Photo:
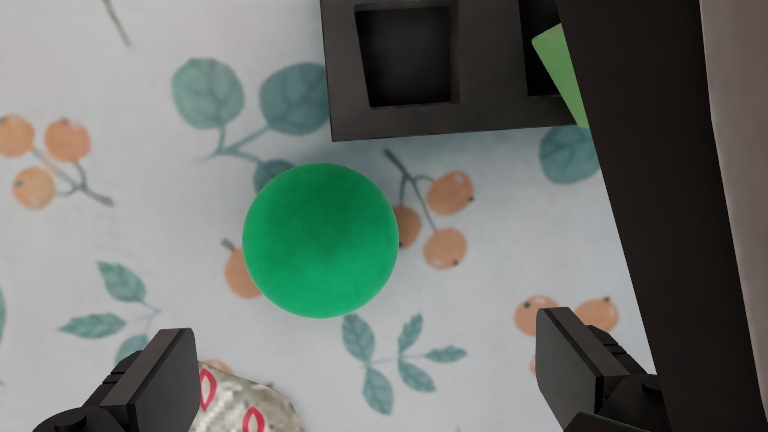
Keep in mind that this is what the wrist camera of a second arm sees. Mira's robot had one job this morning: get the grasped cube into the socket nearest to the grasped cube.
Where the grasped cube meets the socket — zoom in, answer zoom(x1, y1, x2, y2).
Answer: zoom(510, 0, 730, 220)
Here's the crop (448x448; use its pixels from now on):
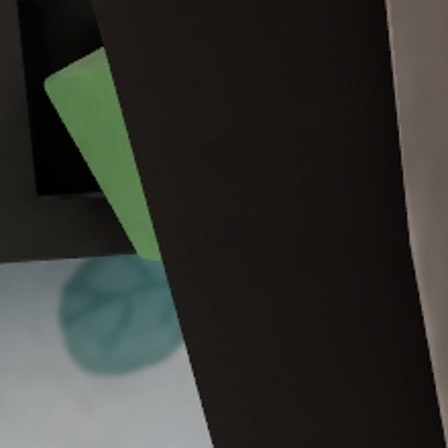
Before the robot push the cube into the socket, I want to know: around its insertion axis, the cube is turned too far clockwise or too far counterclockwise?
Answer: Too far counterclockwise
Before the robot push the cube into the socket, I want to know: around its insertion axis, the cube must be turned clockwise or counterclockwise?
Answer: Clockwise
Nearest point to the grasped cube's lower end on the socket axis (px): (137,87)
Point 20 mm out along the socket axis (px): (163,82)
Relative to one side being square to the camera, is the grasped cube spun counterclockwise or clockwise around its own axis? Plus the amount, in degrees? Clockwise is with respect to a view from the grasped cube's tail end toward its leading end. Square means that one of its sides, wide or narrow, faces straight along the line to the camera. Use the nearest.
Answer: Counterclockwise, 19°
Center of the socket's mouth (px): (121,89)
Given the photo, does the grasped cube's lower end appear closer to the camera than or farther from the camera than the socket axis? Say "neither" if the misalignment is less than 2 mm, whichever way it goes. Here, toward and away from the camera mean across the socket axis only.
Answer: Farther
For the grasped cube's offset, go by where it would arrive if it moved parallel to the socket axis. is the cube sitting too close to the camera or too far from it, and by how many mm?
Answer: too far from the camera, 6.3 mm
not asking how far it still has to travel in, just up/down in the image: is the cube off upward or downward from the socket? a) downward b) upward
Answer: a
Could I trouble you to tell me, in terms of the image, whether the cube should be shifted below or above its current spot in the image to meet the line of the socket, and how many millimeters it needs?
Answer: Above, 7.8 mm
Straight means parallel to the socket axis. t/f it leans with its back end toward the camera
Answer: false
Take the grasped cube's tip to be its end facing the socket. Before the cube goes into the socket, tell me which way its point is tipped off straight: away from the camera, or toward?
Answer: Toward
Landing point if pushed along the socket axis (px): (157,128)
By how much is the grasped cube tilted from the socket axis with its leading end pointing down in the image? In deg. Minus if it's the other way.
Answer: 2
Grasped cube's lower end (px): (173,127)
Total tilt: 5°
